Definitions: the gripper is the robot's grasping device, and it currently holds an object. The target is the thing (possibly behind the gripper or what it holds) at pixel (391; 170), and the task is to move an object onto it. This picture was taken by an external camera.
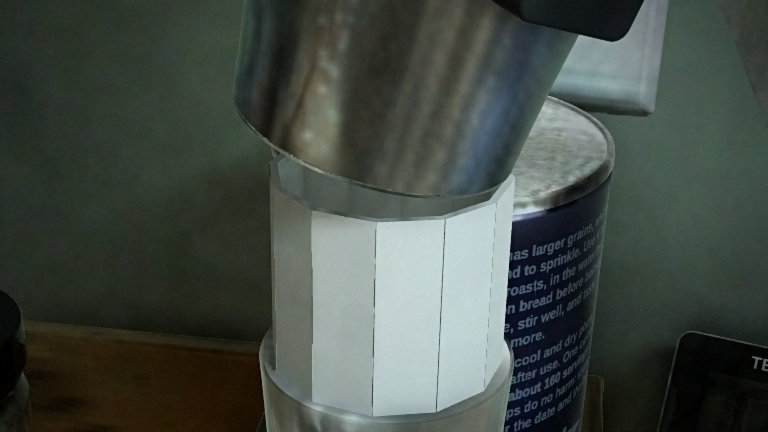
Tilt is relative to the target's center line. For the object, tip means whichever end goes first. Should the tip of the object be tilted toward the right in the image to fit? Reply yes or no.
yes

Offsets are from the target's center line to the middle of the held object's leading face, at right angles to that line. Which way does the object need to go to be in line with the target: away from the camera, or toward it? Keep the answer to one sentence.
It needs to go away from the camera.

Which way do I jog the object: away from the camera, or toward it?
away

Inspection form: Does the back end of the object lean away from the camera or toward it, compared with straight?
The back end leans 3° toward the camera.

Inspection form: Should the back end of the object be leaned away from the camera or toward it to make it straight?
The back end should be leaned 3° away from the camera.

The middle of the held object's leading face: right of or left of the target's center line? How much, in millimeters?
3.1 mm left

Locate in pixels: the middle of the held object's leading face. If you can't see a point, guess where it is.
[374, 125]

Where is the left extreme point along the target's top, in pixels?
[268, 167]

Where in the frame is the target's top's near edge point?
[391, 222]

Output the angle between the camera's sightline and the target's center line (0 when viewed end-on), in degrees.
67

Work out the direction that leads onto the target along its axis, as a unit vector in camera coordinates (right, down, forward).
[-0.02, 0.91, 0.42]

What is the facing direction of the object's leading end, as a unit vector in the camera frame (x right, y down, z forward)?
[-0.26, 0.85, 0.45]

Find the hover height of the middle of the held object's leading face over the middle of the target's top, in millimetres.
10.4

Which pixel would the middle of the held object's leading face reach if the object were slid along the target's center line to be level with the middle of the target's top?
[373, 182]
